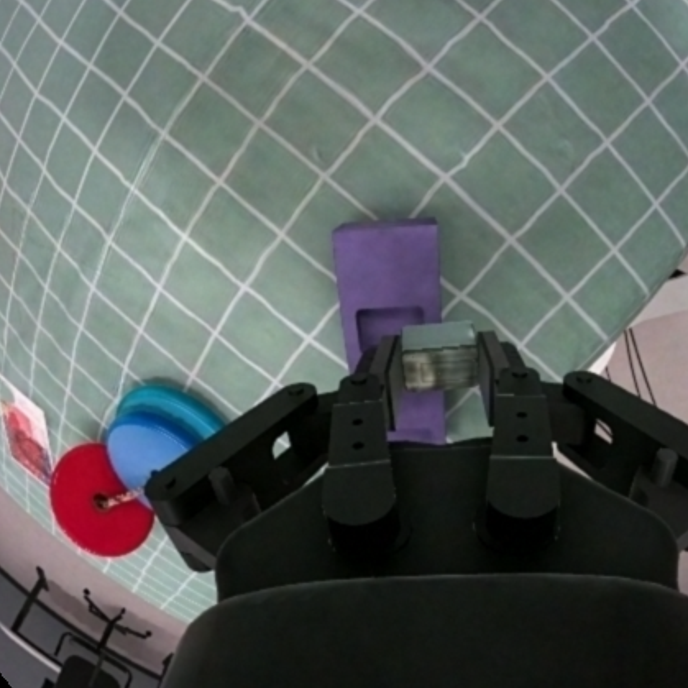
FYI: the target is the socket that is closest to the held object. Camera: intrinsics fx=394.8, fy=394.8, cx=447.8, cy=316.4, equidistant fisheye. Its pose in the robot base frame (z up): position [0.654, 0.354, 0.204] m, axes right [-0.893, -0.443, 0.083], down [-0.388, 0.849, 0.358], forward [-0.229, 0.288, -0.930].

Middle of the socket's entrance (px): (390, 331)
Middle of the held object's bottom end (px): (438, 343)
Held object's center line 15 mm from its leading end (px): (440, 365)
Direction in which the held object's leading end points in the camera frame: [-0.08, -0.53, 0.84]
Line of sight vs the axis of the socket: 23°
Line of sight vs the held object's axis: 36°
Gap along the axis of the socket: 19.9 mm
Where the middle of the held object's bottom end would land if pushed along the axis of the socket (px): (435, 325)

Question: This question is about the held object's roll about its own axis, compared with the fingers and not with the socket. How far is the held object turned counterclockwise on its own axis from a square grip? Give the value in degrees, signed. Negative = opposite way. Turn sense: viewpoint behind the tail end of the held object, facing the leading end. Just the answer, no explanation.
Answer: 1

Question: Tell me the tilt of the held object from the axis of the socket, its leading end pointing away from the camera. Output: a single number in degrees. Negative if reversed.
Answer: -11

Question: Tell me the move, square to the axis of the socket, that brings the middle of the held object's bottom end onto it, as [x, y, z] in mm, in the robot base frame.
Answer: [18.3, 11.3, 0.0]

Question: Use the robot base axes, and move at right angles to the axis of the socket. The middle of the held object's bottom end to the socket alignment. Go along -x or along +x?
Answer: +x

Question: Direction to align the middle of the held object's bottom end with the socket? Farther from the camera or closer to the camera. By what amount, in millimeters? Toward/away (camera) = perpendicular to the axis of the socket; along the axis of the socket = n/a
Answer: Farther, 2.7 mm

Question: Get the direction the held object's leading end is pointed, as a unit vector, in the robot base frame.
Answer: [0.08, -0.17, -0.98]

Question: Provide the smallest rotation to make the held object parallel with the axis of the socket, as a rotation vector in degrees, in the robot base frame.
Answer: [10, 5, 0]

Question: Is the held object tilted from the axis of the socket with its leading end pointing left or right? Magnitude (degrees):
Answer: 0°
